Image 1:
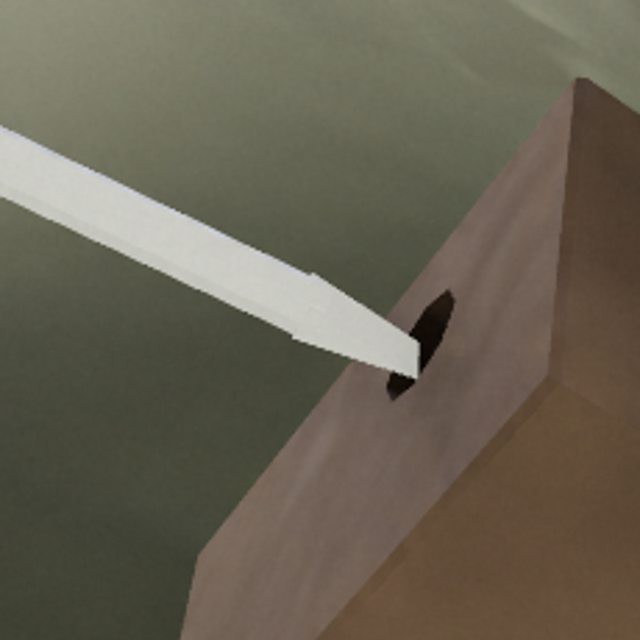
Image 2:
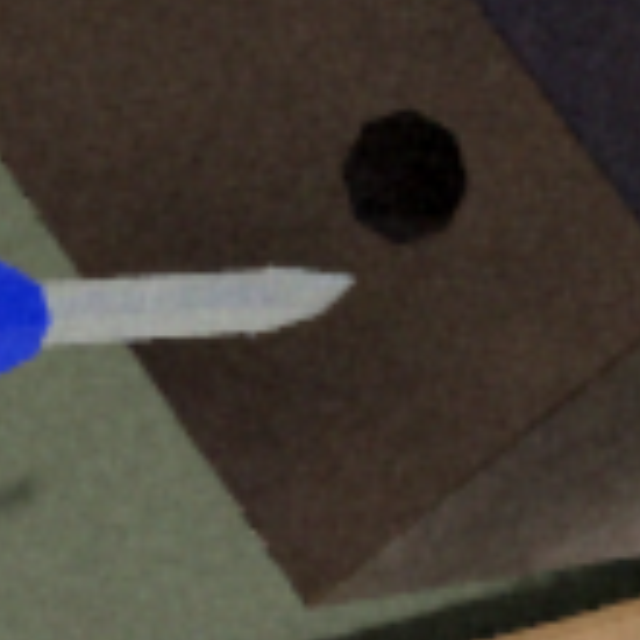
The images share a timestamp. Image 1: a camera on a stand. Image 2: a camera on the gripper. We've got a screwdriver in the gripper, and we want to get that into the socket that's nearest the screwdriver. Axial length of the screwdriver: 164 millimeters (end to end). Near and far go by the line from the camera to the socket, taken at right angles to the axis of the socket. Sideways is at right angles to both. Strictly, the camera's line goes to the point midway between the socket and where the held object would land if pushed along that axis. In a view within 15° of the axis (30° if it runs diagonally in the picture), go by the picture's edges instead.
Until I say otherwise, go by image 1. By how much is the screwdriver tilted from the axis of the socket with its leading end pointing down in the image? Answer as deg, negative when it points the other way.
-6
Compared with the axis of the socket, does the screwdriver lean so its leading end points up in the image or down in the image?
Up
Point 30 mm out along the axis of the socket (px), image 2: (108, 180)
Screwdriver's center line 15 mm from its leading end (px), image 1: (163, 238)
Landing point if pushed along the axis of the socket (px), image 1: (441, 375)
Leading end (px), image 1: (418, 360)
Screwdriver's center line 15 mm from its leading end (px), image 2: (164, 306)
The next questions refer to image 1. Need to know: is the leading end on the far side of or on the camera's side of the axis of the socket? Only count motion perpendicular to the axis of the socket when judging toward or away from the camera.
Camera's side
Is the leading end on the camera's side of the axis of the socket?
Yes
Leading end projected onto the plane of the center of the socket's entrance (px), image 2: (352, 295)
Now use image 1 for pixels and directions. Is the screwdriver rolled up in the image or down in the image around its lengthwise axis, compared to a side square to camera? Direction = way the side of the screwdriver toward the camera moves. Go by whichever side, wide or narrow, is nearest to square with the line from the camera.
Down
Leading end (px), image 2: (339, 295)
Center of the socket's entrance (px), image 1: (420, 345)
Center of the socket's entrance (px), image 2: (404, 176)
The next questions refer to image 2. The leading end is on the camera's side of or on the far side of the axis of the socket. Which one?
Far side
